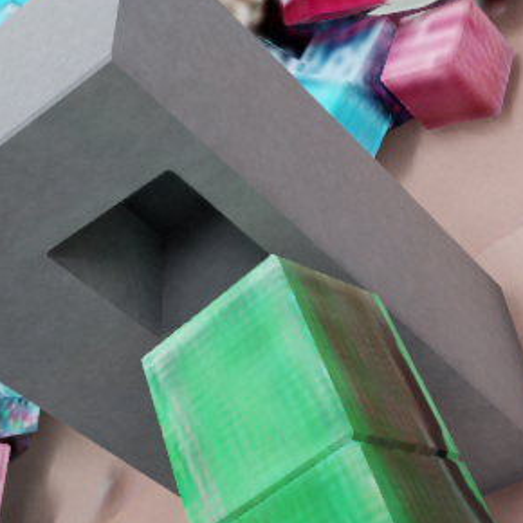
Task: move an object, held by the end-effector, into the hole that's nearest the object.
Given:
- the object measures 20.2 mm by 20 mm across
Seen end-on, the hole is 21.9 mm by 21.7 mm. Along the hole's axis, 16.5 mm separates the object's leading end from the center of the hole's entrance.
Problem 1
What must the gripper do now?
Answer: Swing the object's rear end 17° left and 11° closer to the camera, pivoting on its leading end. Twist it 4° clockwise, as seen from its rear end. Move the object 11.7 mm left and 6.5 mm farther from the camera. Then slide it straight in.
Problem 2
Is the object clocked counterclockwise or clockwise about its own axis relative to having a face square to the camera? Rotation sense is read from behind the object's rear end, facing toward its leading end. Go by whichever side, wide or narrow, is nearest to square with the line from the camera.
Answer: counterclockwise
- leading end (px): x=261, y=324
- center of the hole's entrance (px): x=163, y=259
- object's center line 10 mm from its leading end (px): x=294, y=406
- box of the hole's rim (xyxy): [44, 167, 281, 338]
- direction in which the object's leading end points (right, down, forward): [-0.29, -0.68, 0.67]
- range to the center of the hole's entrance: 12.1 cm
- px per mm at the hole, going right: 7.7
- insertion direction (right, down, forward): [0.00, -0.58, 0.82]
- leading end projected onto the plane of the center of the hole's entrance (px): x=255, y=221
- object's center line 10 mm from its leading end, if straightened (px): x=266, y=401
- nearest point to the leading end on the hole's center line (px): x=158, y=363
